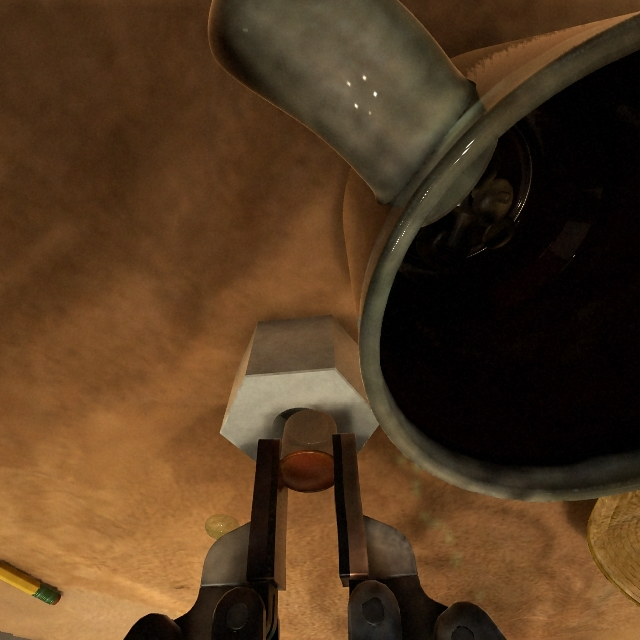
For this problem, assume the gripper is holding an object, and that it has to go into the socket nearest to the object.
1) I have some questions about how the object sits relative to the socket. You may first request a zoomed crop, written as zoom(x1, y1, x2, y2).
zoom(230, 360, 390, 520)
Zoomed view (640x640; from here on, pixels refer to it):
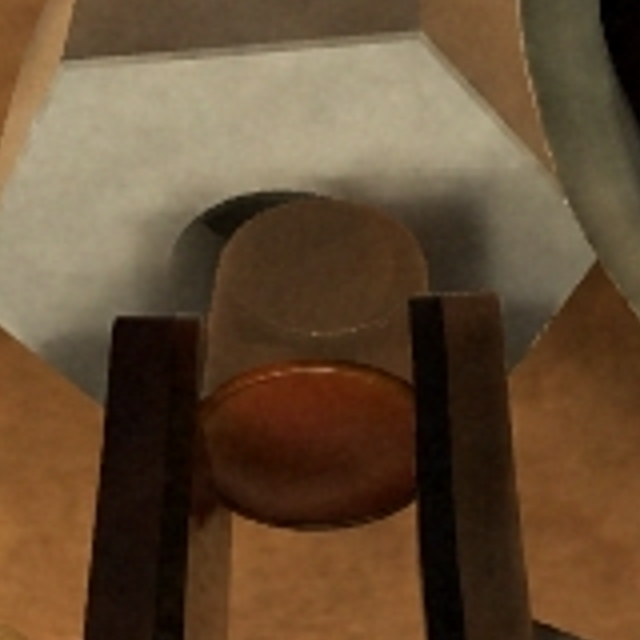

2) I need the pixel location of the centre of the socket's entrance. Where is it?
(281, 271)

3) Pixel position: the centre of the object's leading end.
(322, 267)

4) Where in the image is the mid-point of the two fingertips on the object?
(318, 355)

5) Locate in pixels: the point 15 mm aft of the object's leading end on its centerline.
(317, 413)

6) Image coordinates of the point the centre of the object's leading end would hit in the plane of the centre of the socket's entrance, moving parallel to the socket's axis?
(322, 252)

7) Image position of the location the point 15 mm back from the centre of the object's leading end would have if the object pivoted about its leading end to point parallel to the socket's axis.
(319, 411)

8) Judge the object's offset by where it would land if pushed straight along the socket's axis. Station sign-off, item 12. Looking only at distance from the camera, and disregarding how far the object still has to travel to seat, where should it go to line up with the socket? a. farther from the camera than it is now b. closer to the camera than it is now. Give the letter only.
a

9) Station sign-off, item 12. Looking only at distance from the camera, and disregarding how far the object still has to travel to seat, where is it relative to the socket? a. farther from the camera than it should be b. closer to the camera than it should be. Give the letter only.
b

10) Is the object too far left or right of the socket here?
right

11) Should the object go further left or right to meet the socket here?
left

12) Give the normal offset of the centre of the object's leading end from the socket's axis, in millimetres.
4.4 mm
